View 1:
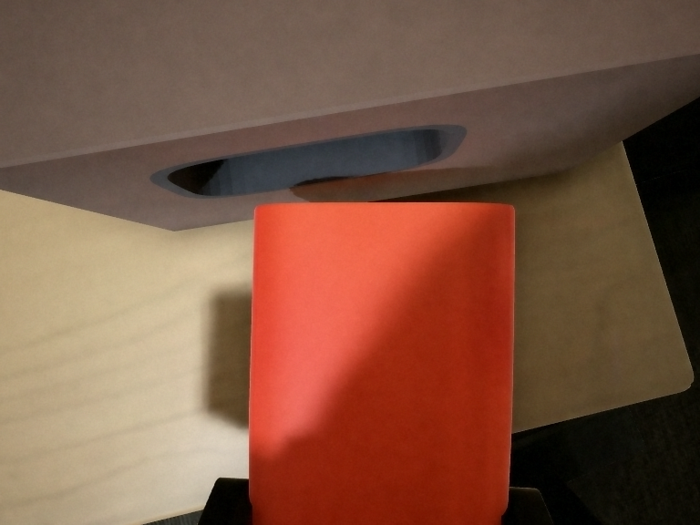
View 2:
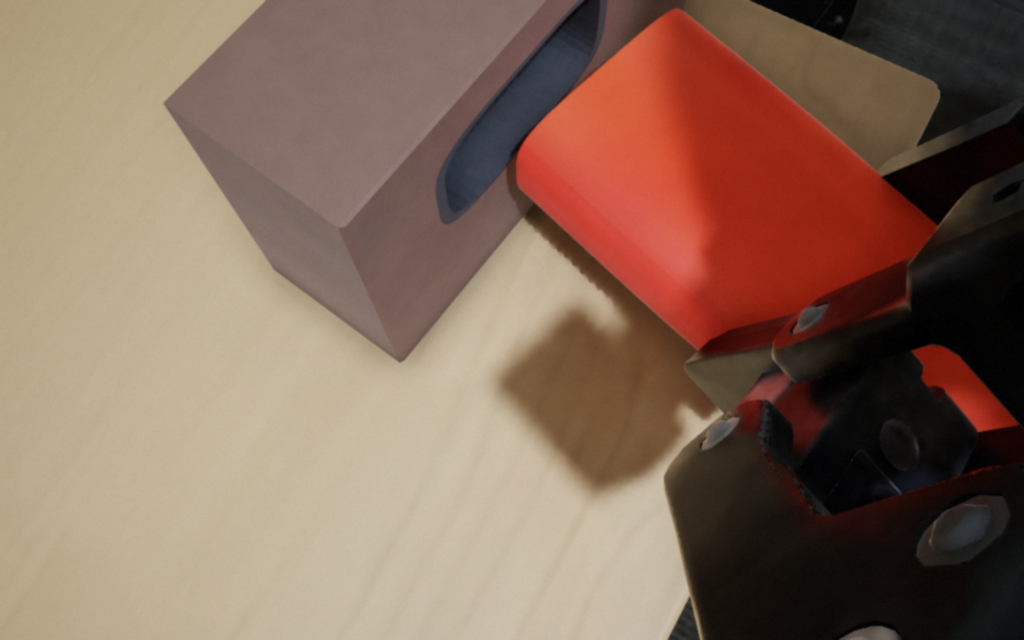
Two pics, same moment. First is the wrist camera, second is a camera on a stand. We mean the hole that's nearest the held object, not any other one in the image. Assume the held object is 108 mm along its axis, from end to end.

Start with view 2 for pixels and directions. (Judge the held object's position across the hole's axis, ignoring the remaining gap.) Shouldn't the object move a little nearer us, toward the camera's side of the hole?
Yes
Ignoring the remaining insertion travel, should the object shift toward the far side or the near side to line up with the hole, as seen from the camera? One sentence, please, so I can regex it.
It should shift toward the near side.
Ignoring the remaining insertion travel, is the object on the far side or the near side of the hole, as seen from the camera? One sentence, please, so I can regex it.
It is on the far side.
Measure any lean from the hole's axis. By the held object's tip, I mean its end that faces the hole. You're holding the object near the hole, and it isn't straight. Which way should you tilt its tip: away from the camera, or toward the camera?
toward
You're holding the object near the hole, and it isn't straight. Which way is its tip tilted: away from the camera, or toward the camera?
away
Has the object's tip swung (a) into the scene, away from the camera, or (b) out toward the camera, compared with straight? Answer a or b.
a
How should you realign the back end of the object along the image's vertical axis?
Tilt it up
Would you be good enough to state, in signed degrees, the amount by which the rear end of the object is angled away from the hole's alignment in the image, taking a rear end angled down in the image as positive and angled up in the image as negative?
+8°
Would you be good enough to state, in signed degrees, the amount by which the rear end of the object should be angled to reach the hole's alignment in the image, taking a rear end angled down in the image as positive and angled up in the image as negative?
-8°
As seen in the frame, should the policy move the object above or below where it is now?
Below
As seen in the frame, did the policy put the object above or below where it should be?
Above
